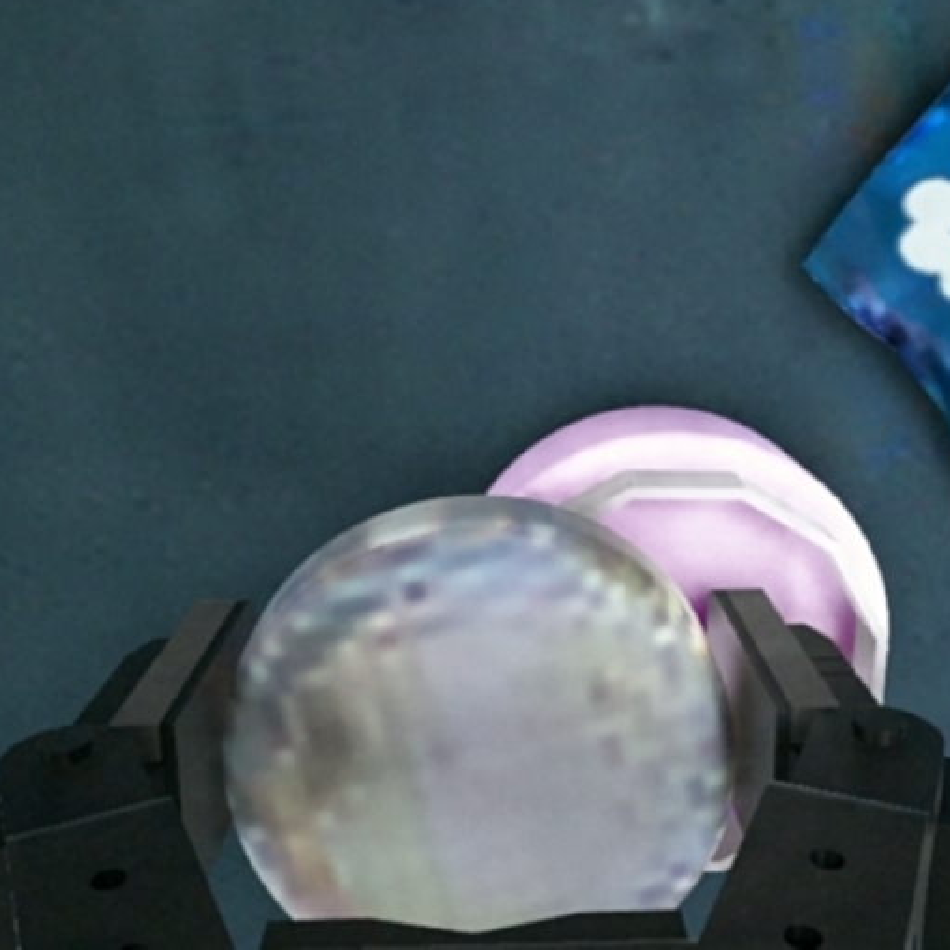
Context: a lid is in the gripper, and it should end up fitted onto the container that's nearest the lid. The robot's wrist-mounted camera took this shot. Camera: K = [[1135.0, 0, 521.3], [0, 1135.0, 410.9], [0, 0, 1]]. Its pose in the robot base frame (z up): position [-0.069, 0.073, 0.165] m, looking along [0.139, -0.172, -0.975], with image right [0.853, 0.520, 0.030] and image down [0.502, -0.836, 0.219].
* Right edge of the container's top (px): [888, 653]
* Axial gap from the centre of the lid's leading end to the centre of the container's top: 4.0 mm

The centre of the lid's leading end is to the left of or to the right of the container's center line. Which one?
Left

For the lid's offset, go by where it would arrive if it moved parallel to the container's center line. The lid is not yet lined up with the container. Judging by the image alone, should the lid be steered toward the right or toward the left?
Toward the right

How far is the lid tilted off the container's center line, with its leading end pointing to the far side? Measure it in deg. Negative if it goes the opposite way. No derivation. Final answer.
0
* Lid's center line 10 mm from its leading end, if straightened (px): [480, 770]
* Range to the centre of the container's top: 14.9 cm
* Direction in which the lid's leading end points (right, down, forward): [-0.03, -0.23, 0.97]
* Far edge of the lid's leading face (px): [521, 937]
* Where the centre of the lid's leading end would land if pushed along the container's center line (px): [481, 712]

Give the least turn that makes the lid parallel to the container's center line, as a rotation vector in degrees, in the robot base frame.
[0, 0, 0]
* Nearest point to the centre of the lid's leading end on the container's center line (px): [683, 703]

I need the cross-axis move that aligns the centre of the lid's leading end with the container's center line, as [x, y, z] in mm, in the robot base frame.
[19.8, 15.5, 0.0]
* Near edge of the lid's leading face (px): [436, 496]
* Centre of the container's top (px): [678, 688]
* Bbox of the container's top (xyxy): [468, 487, 885, 873]
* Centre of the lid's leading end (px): [480, 727]
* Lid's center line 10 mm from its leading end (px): [480, 771]
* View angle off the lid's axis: 29°
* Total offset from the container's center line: 25.1 mm
